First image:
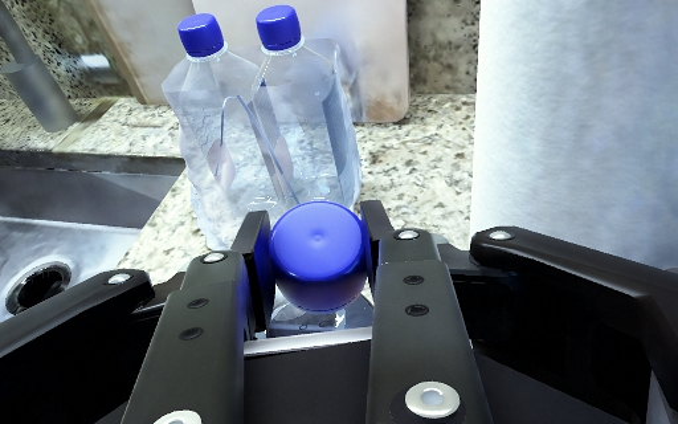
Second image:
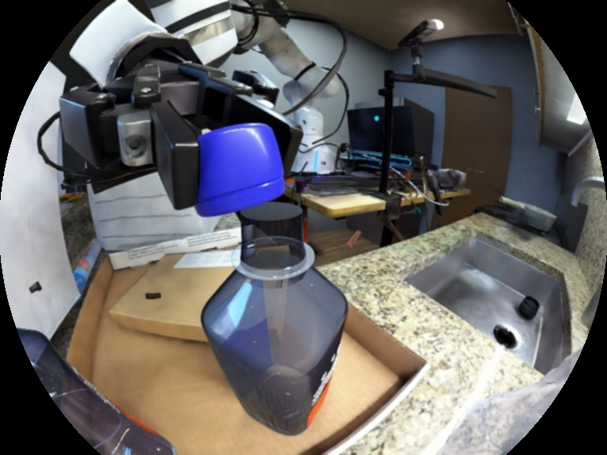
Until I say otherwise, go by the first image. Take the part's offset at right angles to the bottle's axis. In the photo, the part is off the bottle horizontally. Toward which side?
The right side
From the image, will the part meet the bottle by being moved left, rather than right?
Yes
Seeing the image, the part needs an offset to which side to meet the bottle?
The left
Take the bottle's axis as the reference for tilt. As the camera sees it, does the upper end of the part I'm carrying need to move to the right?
No
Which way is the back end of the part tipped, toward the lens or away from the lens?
Toward the lens
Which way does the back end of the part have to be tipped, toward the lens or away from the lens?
Away from the lens
